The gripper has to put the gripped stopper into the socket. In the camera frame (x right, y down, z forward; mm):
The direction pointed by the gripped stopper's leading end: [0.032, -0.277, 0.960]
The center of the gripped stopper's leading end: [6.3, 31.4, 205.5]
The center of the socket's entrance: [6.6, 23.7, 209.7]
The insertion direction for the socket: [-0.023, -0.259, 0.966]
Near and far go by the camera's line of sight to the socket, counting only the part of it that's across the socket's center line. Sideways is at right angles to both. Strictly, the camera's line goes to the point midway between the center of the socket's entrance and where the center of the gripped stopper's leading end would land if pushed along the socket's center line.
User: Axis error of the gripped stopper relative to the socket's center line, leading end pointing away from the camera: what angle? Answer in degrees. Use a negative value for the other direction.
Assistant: -0.6
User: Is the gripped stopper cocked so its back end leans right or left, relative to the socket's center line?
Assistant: left
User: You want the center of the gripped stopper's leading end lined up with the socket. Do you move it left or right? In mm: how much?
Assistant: 1.2 mm right
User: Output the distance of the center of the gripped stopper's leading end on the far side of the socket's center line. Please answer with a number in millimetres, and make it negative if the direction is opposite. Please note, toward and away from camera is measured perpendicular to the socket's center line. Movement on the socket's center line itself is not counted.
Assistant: 6.2
